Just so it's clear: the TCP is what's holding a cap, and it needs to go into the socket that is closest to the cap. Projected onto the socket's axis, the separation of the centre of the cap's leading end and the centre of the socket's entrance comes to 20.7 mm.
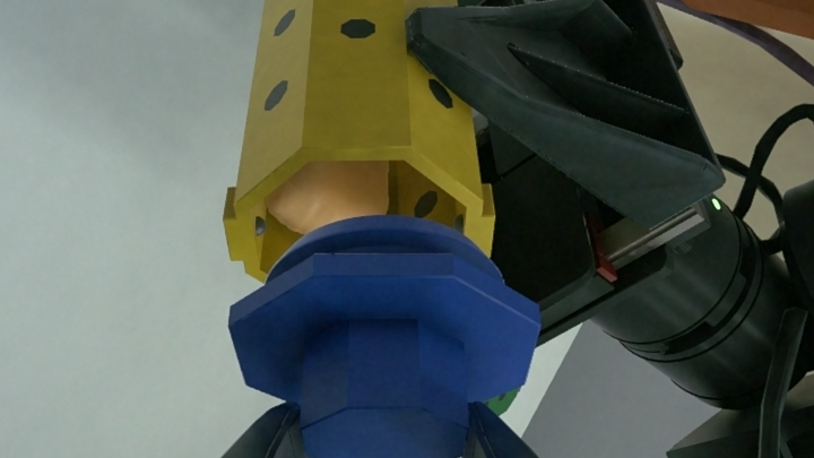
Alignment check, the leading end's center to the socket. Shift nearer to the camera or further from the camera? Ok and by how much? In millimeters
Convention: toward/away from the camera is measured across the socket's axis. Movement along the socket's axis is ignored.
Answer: 12.5 mm further
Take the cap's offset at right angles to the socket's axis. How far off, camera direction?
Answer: 12.5 mm too close to the camera.
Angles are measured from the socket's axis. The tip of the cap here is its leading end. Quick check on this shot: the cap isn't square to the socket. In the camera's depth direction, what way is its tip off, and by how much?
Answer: Toward the camera, 8°
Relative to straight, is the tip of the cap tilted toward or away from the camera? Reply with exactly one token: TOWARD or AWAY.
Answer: TOWARD
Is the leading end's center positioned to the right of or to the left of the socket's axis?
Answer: Right
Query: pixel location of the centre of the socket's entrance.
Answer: (359, 239)
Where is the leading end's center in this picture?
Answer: (384, 277)
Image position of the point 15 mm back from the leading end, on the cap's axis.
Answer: (384, 358)
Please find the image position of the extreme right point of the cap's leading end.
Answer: (493, 277)
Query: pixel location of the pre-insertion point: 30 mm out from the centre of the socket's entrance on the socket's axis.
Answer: (357, 368)
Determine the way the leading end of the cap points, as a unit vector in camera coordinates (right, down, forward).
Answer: [0.00, -0.80, 0.60]
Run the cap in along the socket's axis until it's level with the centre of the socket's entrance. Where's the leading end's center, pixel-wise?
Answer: (383, 191)
